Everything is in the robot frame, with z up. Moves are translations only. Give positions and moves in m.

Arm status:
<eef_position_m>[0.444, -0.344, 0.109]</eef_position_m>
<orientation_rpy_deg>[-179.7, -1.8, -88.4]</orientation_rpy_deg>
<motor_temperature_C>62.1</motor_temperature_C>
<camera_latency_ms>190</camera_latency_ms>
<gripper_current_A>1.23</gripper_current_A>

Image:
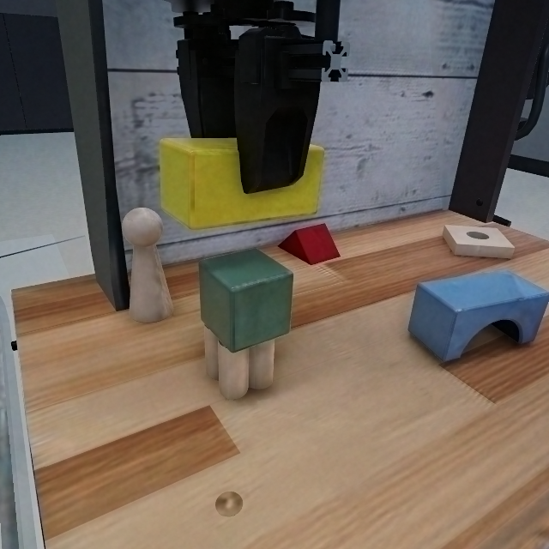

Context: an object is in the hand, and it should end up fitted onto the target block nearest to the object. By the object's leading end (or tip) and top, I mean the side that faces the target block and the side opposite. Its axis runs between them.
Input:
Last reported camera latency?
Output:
190 ms
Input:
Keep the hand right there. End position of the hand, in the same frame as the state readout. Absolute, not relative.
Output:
[0.444, -0.344, 0.109]
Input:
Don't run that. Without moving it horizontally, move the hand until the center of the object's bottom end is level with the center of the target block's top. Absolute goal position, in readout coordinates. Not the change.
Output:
[0.444, -0.344, 0.094]
